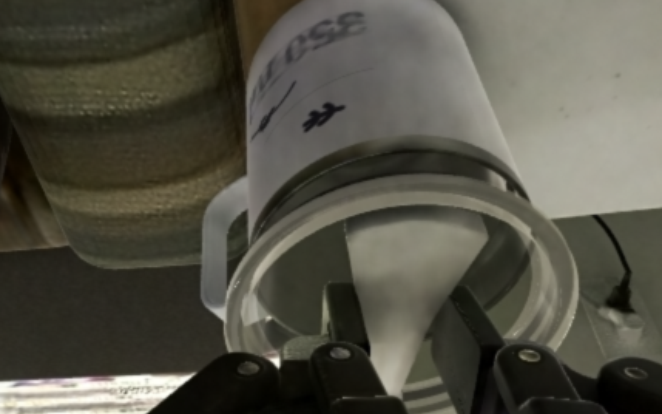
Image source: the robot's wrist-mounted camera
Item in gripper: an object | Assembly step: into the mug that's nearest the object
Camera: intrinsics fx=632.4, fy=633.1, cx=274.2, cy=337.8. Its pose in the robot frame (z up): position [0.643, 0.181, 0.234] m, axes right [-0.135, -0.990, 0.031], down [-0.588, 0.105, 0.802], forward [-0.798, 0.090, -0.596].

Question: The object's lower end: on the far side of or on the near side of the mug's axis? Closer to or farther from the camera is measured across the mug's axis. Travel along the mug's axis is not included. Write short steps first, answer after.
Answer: Leading end at [390, 303], mug at [389, 267]
Gap along the axis ≈ 25.2 mm
Pushed straight in, it lands at [378, 237]
Its miss has a component of 31.1 px to the near side
Scale that way ≈ 2.26 px/mm
Offset = 31.1 / 2.26 = 13.8 mm
So: near side
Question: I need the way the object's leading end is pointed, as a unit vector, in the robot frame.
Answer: [-0.09, -0.02, -1.00]
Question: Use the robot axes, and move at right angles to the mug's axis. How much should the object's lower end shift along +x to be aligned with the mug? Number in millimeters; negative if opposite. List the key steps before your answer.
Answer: Move right ≈ 1.6 mm, along [0.13, -0.99, 0.00]
Move to the far side ≈ 13.8 mm, along [-0.99, -0.13, 0.00]
x: 1.6 × 0.13 + 13.8 × -0.99 = -13.5 mm
So: -13.5
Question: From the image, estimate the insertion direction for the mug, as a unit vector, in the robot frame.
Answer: [0.00, 0.00, -1.00]
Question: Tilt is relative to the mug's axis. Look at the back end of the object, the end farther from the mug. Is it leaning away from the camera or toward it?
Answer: Toward it
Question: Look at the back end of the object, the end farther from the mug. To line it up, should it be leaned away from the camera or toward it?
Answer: Away
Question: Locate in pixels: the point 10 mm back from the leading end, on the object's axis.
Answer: [395, 330]
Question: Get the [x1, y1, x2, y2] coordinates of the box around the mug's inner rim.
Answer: [253, 153, 530, 347]
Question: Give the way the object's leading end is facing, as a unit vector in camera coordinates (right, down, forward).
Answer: [0.00, -0.75, 0.67]
